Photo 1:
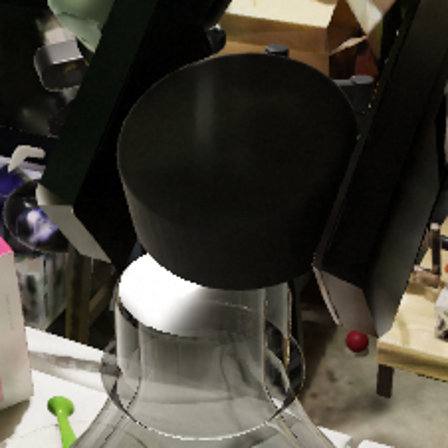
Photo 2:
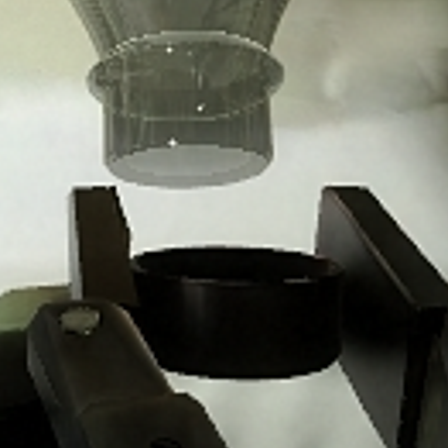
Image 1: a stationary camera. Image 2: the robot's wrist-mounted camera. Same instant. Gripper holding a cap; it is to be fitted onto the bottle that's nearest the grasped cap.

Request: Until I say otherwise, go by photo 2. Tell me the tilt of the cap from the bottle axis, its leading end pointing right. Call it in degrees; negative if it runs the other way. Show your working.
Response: Leading end at (232, 262)
10 mm back along its center line: (232, 334)
If it were straight, that would be at (235, 335)
The difference has a component of 2.5 px left
At about 7.29 px/mm, that's 2.5 / 7.29 = 0.3 mm
Its back end leans asin(0.3 / 10) = 2° that way, so its leading end points right
Answer: 2

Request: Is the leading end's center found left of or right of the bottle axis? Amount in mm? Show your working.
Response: Leading end at (232, 262), bottle at (186, 169)
Gap along the axis ≈ 13.9 mm
Pushed straight on, it lands at (228, 166)
Its miss has a component of 42.0 px right
Scale that way ≈ 6.96 px/mm
Offset = 42.0 / 6.96 = 6.0 mm
Answer: right, 6.0 mm

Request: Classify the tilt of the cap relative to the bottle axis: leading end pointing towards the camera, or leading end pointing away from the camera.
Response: towards

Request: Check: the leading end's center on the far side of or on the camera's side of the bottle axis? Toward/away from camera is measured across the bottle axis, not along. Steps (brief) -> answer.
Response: Photo 2: leading end at (232, 262), bottle at (186, 169)
Photo 1: leading end at (246, 197), bottle at (201, 284)
Let g be the gap along the axis, d the offset away from photo 2's camera, and s the offset to the right in photo 2
s ≈ 6.0 mm
In photo 2 it looks 13.1 mm out along the axis: 0.96 g + 0.27 d - 0.01 s = 13.1
In photo 1 it looks 11.2 mm out along the axis: 0.84 g - 0.53 d - 0.15 s = 11.2
Solving: g = 13.9 mm, d = -0.8 mm
Answer: camera's side
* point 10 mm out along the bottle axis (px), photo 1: (200, 221)
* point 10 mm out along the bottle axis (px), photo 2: (188, 237)
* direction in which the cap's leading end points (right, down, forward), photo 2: [0.00, -1.00, -0.04]
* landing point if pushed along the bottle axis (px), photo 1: (245, 287)
